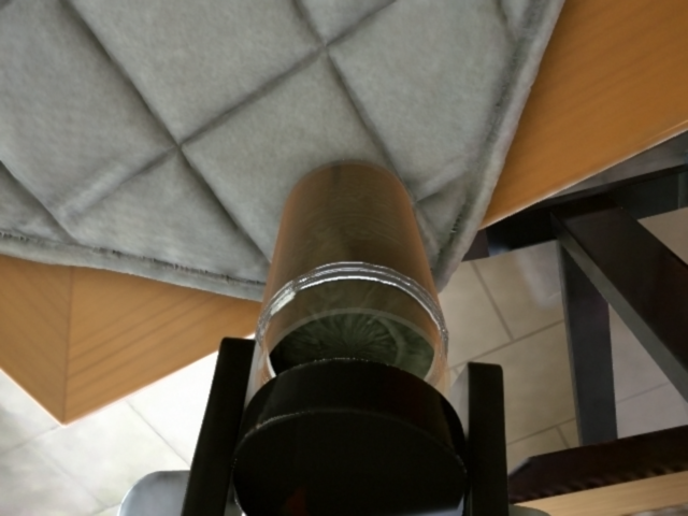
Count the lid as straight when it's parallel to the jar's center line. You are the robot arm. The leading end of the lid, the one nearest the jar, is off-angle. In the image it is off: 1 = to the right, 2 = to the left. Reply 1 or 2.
1
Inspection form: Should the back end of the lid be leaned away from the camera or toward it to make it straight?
The back end should be leaned 3° toward the camera.
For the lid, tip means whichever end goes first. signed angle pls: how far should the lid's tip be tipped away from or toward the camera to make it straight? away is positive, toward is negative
+3°
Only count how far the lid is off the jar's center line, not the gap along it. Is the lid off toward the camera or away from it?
away
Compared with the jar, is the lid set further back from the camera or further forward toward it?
Further back
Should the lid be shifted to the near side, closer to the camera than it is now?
Yes
